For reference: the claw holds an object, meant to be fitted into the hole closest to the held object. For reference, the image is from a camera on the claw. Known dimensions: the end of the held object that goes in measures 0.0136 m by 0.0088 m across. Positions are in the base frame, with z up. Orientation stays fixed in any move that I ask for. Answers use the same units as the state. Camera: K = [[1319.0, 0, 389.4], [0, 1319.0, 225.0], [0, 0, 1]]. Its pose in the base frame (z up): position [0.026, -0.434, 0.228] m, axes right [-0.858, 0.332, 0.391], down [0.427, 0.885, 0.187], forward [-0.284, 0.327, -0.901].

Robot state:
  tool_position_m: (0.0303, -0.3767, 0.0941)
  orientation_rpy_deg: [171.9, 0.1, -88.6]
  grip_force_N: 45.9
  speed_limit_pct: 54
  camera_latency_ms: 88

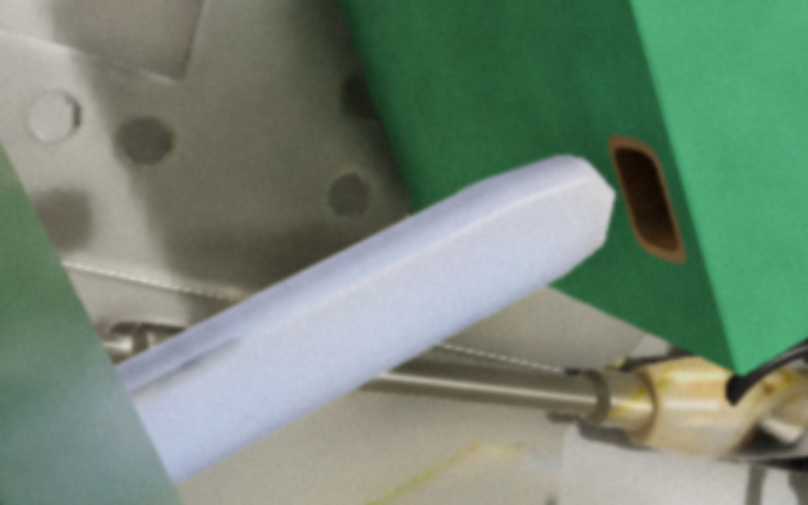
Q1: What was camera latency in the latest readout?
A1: 88 ms

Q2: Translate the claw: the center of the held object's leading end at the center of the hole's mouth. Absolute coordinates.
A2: (0.0219, -0.3694, 0.0882)
